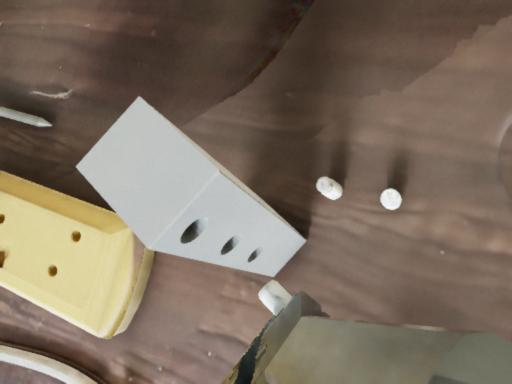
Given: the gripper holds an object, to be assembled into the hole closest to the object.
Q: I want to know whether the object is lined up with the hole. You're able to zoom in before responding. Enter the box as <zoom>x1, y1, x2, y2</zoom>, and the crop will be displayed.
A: <zoom>180, 200, 310, 330</zoom>
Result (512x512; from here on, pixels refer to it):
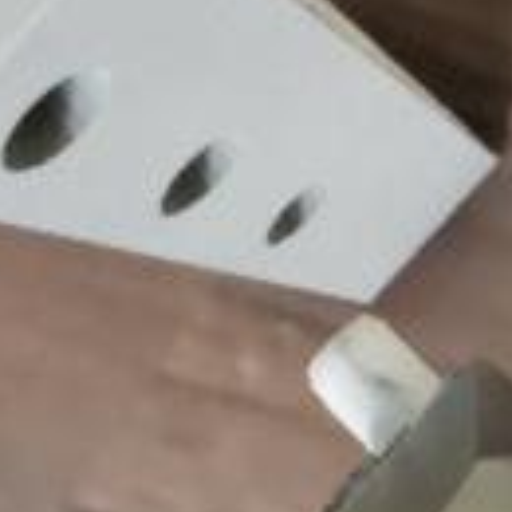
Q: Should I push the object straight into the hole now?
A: Not yet. Tilt the object's back end 3.8 degrees away from the camera, pivoting on its leading end. Move the object 1.7 mm right and 9.7 mm away from the camera. Then slide it straight in.
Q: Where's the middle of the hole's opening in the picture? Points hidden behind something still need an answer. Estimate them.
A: (201, 174)
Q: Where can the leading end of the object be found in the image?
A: (340, 347)
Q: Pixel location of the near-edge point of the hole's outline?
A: (188, 161)
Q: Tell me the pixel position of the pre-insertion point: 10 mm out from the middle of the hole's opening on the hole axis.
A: (287, 261)
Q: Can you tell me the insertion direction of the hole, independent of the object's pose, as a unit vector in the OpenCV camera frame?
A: [-0.69, -0.63, 0.36]
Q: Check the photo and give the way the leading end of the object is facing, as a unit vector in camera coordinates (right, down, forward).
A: [-0.66, -0.62, 0.43]
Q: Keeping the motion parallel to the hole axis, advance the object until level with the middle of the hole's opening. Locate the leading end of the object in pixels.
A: (156, 160)
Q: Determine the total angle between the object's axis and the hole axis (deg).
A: 4.0
